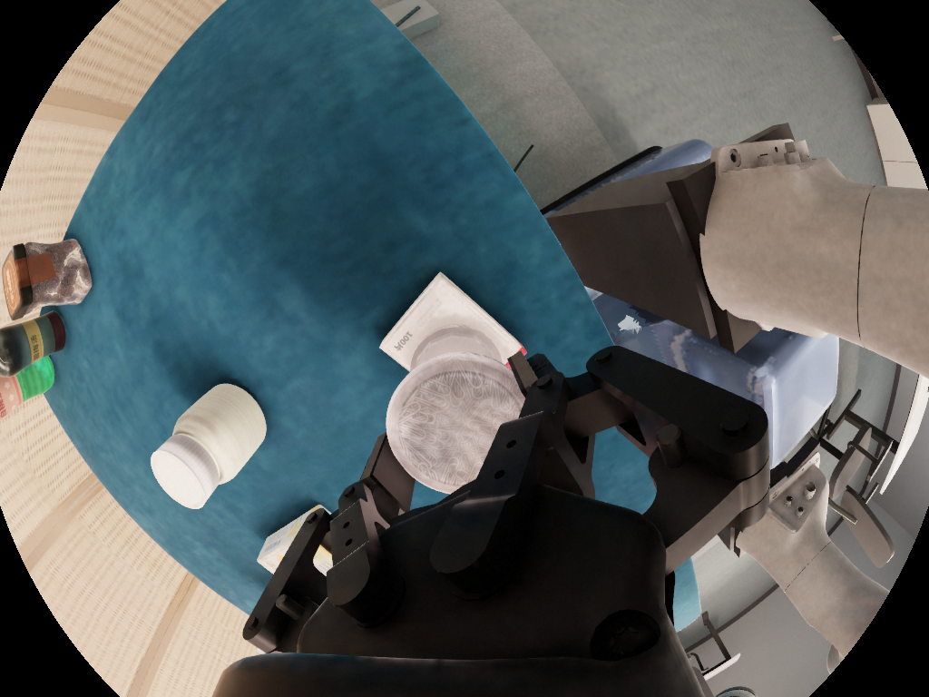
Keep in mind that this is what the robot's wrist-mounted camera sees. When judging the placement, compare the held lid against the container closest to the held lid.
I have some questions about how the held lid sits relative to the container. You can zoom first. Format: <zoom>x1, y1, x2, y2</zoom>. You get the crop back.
<zoom>300, 250, 620, 570</zoom>
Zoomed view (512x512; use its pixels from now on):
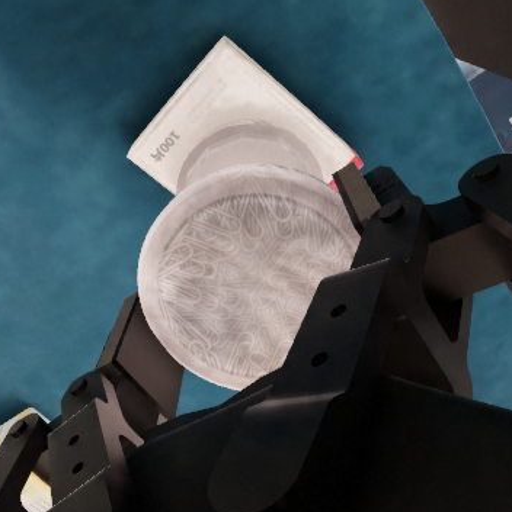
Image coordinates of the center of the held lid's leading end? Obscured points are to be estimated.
[260, 277]
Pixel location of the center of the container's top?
[251, 203]
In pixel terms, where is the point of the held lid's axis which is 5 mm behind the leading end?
[259, 285]
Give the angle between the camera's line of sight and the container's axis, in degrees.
23°
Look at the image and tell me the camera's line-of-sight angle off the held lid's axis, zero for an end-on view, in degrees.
23°
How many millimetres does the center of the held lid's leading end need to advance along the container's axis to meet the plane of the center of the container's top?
75.9 mm
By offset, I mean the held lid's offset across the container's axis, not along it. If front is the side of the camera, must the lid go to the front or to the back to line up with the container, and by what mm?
To the back, 11.1 mm.
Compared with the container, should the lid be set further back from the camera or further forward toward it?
Further back
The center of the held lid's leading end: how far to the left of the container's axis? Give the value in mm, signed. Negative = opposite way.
0.3
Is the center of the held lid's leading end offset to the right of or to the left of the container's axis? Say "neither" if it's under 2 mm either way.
neither
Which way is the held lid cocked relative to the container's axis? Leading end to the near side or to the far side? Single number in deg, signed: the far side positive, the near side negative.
9
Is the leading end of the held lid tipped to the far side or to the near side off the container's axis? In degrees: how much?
far side, 9°
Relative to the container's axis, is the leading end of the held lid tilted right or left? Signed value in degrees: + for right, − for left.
6
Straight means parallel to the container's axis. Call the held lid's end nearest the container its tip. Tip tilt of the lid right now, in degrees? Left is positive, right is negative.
-6°
